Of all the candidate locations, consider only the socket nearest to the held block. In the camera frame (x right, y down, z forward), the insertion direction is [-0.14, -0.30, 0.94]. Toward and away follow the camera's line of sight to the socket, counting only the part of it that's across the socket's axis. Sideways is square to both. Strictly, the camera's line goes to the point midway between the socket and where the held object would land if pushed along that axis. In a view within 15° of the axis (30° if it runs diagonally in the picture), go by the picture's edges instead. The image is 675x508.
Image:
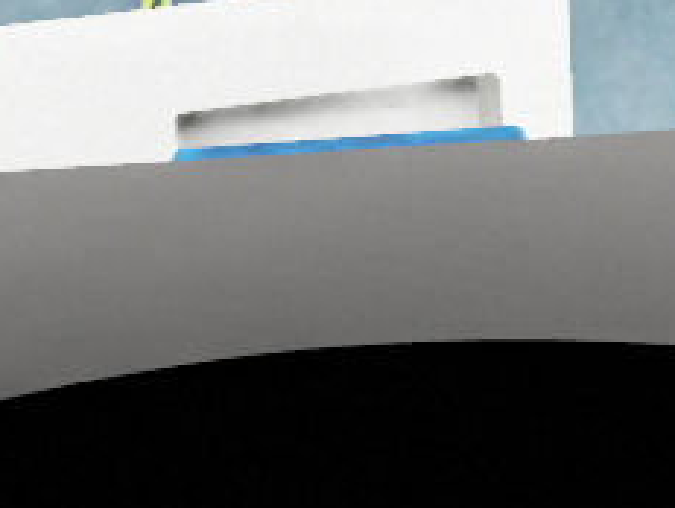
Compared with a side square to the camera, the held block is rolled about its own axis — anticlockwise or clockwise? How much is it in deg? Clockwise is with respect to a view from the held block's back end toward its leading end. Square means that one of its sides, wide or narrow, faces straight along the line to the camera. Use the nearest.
Anticlockwise, 3°

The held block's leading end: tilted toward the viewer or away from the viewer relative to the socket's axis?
Toward

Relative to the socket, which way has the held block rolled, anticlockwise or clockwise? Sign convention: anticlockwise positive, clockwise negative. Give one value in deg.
0

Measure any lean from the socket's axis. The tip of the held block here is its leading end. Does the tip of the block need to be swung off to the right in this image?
No.

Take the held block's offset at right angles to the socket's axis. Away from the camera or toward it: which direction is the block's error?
Away from the camera.

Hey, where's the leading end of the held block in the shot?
[360, 285]

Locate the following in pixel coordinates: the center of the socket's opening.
[354, 246]

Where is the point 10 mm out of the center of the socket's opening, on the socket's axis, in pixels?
[362, 264]

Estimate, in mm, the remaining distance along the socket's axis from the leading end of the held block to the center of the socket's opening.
12.4 mm

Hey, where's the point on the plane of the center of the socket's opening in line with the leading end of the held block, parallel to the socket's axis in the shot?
[350, 261]

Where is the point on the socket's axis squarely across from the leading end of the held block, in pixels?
[364, 269]

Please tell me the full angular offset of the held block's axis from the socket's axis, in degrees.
14°
